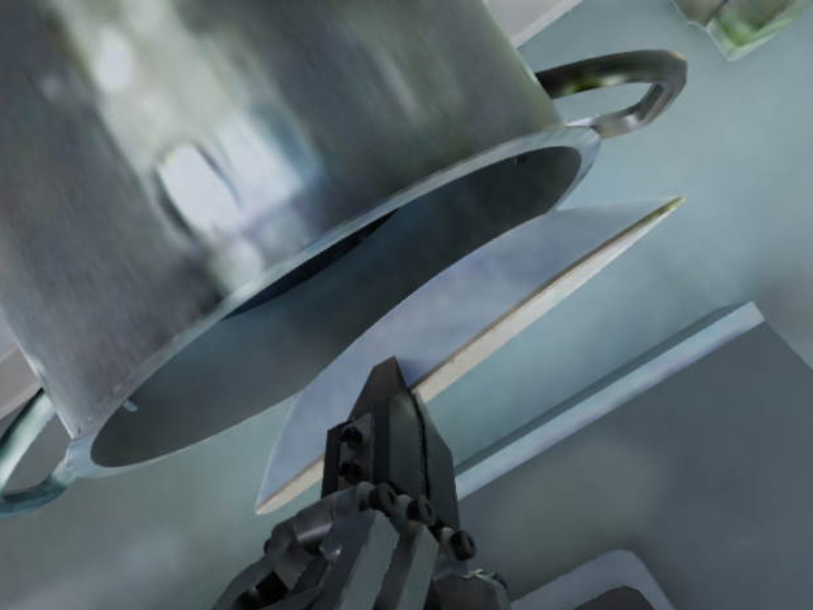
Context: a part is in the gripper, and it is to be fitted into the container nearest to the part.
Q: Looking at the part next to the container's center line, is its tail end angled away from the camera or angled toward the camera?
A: toward

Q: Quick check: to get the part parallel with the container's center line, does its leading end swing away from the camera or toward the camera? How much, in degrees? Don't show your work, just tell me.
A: toward, 2 degrees

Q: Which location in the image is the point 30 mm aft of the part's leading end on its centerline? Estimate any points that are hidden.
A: [457, 373]

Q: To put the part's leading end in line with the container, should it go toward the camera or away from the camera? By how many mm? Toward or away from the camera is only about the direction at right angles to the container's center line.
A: Hard to tell from this view: probably between 8.0 mm toward and 6.0 mm away. A closer look or another angle would help.

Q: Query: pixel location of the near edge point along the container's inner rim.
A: [286, 273]

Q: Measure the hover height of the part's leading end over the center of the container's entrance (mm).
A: 13.7 mm

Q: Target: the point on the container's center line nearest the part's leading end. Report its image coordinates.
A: [364, 352]

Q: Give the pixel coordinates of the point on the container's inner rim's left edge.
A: [134, 464]

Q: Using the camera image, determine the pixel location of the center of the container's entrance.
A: [348, 326]

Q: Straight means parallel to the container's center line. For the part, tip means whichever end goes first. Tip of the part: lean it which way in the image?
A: Right

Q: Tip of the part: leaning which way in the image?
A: Left

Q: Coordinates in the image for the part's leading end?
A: [416, 318]

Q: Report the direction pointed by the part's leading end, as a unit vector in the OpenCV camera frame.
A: [-0.59, -0.80, 0.11]

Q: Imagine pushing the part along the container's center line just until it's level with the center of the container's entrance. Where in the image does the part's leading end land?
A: [399, 292]

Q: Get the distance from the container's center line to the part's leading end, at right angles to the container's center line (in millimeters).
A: 27.5 mm
